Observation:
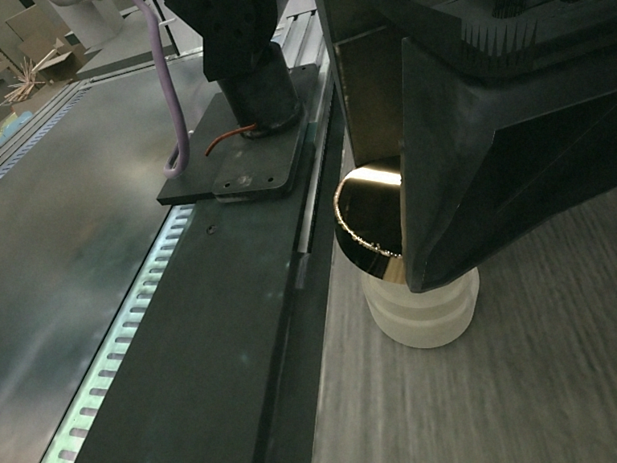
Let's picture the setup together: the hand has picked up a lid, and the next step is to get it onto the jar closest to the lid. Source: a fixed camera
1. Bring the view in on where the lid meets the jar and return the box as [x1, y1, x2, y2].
[280, 110, 540, 370]
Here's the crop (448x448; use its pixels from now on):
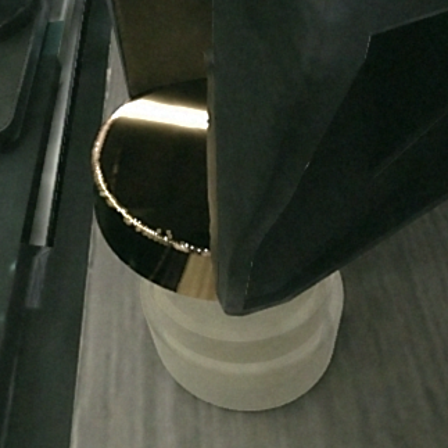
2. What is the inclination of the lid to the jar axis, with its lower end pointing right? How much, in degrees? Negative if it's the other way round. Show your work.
Lower end at (212, 201)
10 mm back along its center line: (218, 170)
If it were straight, that would be at (209, 173)
The difference has a component of 8.8 px right
At about 4.75 px/mm, that's 8.8 / 4.75 = 1.9 mm
Its upper end leans asin(1.9 / 10) = 11° that way, so its lower end points left
Answer: -11
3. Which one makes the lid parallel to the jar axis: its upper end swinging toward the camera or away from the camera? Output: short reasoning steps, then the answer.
If it were straight, the lid would be seen about 38° from end-on
It's seen about 43° from end-on
Its upper end leans 43 - 38 = 5° away from the camera, so its lower end points toward the camera
Answer: Toward
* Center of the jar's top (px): (233, 256)
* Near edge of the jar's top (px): (242, 342)
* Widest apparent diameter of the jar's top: 192 px
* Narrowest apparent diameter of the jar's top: 154 px
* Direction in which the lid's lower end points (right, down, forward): [0.10, 0.67, 0.74]
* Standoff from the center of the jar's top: 23.5 mm
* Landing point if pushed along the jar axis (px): (218, 255)
